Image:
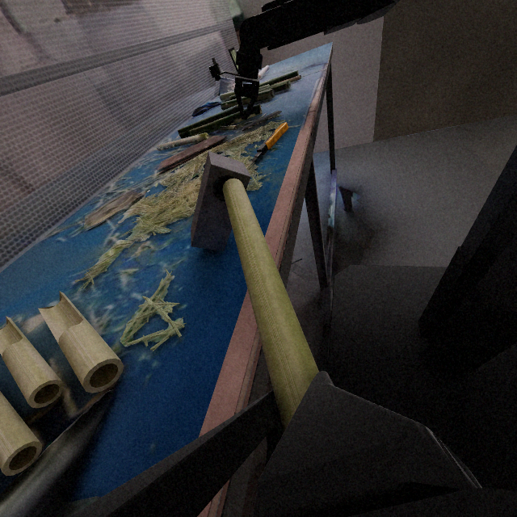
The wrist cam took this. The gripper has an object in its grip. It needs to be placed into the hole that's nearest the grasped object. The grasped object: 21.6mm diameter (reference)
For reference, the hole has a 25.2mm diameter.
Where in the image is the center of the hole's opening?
[226, 189]
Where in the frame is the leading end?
[233, 188]
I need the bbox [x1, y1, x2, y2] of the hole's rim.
[214, 176, 238, 200]
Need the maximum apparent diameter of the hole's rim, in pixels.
25 px
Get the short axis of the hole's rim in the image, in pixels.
23 px
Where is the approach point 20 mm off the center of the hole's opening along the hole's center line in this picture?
[229, 198]
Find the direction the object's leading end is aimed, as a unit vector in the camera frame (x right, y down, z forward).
[-0.24, -0.70, 0.68]
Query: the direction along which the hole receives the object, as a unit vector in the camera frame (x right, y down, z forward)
[-0.23, -0.66, 0.71]
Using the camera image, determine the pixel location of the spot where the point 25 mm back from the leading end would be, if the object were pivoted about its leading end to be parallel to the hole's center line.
[237, 200]
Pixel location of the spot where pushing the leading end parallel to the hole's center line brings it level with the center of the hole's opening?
[232, 187]
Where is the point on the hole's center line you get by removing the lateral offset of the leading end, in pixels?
[227, 190]
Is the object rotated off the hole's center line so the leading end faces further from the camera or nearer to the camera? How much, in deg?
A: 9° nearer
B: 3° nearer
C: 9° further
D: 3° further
B
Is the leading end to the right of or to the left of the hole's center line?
right
